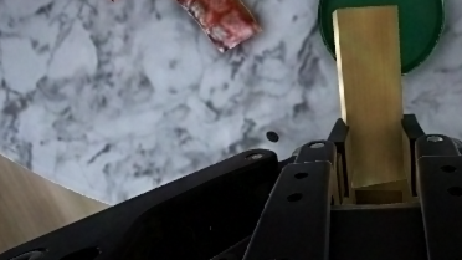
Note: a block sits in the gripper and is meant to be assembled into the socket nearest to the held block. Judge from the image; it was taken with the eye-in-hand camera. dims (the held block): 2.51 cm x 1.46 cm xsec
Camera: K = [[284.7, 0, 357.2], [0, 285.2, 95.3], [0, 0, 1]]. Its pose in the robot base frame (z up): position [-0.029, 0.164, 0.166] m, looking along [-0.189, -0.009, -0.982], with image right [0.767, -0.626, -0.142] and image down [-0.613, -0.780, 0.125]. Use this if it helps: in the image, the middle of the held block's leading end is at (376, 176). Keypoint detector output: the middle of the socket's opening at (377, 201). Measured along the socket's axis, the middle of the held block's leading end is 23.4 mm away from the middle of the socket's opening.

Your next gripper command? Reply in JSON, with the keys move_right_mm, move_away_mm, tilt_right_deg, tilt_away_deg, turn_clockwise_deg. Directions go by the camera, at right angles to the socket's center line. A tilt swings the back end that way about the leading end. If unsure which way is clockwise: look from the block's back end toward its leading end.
{"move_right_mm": -0.5, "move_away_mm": 7.8, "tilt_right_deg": -1, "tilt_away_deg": -14, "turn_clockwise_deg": 20}
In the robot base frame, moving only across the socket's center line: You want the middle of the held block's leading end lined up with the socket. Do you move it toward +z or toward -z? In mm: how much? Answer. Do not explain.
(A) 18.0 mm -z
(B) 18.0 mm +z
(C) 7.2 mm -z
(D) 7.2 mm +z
C
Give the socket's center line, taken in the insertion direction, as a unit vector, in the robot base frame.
[-0.56, -0.77, -0.32]
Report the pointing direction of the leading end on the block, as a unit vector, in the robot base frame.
[-0.57, -0.82, -0.07]
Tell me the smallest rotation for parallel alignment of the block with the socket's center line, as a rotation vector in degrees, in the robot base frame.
[12, -8, -1]
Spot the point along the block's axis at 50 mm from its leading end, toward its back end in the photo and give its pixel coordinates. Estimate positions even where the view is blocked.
(368, 70)
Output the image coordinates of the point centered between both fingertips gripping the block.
(377, 136)
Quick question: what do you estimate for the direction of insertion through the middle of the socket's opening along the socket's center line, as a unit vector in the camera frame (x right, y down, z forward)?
[0.10, 0.90, 0.42]
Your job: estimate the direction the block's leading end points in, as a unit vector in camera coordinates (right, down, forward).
[0.08, 0.98, 0.19]
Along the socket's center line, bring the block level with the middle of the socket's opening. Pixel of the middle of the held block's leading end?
(379, 213)
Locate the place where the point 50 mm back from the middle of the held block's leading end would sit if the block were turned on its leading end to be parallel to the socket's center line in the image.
(367, 77)
